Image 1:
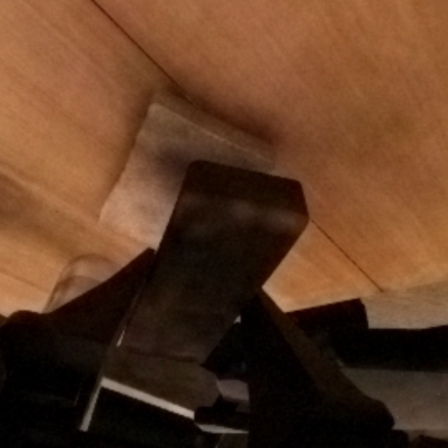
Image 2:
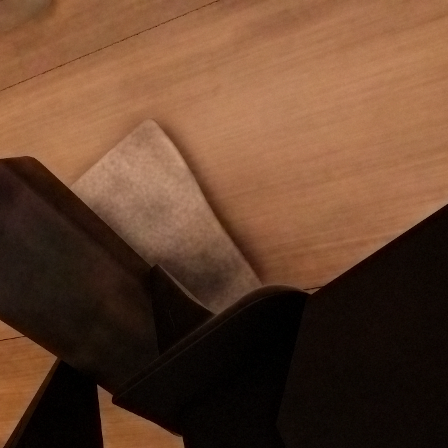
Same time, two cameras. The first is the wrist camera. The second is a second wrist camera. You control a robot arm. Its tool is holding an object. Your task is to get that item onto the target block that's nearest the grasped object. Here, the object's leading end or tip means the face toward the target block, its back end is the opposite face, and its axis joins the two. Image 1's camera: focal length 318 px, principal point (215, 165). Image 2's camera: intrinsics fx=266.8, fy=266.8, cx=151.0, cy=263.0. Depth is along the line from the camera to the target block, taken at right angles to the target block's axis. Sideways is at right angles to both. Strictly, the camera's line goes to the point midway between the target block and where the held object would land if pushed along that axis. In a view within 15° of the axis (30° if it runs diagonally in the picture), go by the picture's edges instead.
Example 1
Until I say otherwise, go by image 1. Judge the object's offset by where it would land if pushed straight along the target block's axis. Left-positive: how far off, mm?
-23.1 mm

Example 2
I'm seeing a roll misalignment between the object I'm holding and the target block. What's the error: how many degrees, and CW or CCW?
8° CCW

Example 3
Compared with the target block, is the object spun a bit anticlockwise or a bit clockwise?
anticlockwise

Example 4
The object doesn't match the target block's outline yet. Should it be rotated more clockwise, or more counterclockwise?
It should be rotated more clockwise.

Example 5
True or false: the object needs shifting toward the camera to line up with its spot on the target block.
True

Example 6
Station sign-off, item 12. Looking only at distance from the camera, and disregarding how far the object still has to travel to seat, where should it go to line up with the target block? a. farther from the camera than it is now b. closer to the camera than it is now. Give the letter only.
b

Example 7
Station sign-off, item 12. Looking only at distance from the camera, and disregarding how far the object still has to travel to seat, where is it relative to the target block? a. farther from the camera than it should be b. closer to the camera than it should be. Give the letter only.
a

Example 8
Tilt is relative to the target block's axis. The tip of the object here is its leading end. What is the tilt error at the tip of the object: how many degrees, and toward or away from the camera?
11° away from the camera

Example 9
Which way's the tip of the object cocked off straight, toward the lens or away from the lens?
Away
